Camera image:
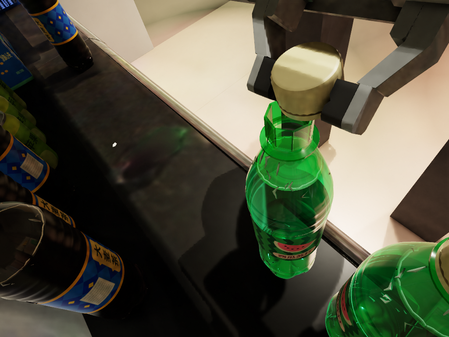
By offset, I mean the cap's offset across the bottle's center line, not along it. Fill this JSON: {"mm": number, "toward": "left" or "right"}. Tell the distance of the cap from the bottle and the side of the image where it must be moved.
{"mm": 9.1, "toward": "left"}
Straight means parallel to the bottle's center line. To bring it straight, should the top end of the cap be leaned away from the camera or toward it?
Lean it 6 degrees away from the camera.
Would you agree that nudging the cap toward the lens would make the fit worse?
No
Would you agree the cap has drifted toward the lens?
No
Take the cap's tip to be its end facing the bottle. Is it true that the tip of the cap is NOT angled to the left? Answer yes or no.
yes
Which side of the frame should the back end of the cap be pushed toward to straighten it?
Right
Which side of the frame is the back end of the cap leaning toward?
Left
